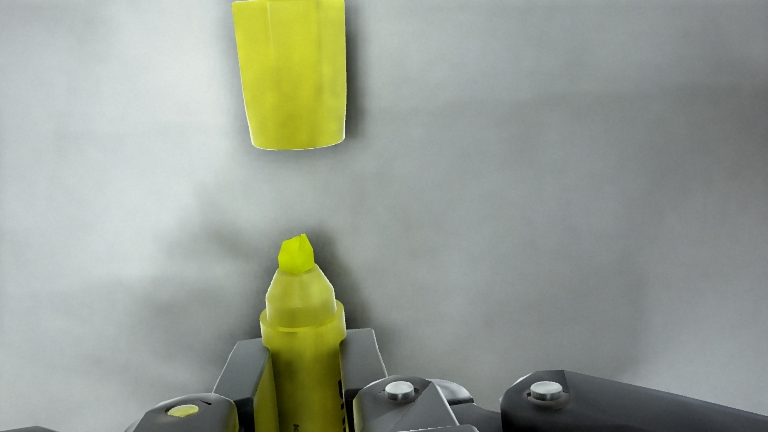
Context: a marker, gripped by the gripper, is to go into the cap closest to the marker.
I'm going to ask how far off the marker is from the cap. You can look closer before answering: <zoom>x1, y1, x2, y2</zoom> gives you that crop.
<zoom>60, 70, 400, 410</zoom>
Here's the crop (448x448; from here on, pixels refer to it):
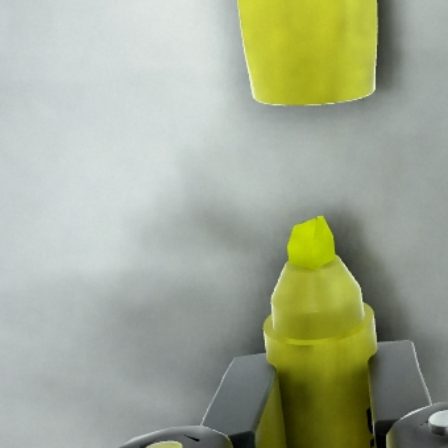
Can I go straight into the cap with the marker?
Yes. It's lined up and straight, so push it straight in.
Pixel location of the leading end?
[310, 214]
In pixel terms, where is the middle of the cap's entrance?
[314, 94]
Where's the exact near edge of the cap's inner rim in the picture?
[315, 104]
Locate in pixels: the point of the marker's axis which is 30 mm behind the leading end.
[331, 406]
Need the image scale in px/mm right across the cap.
7.6
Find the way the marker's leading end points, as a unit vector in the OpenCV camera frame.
[-0.06, -0.96, -0.28]
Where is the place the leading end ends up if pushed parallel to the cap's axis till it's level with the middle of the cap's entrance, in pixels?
[299, 95]
